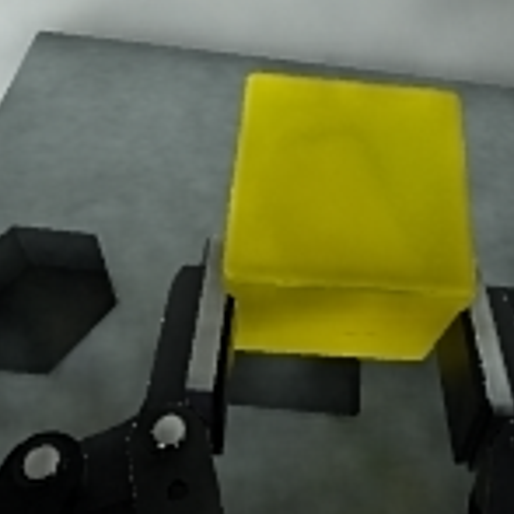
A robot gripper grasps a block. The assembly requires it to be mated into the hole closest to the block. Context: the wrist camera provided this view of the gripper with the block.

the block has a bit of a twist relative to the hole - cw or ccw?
ccw
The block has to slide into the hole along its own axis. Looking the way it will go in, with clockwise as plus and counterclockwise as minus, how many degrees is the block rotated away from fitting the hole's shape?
-2°
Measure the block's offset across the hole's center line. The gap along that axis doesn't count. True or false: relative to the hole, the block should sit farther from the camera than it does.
False
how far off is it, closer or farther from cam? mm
farther, 4.5 mm
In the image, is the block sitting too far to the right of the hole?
Yes
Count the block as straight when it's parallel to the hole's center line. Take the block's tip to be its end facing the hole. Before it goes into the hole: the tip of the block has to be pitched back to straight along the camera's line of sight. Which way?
Toward the lens
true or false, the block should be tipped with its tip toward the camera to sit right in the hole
true
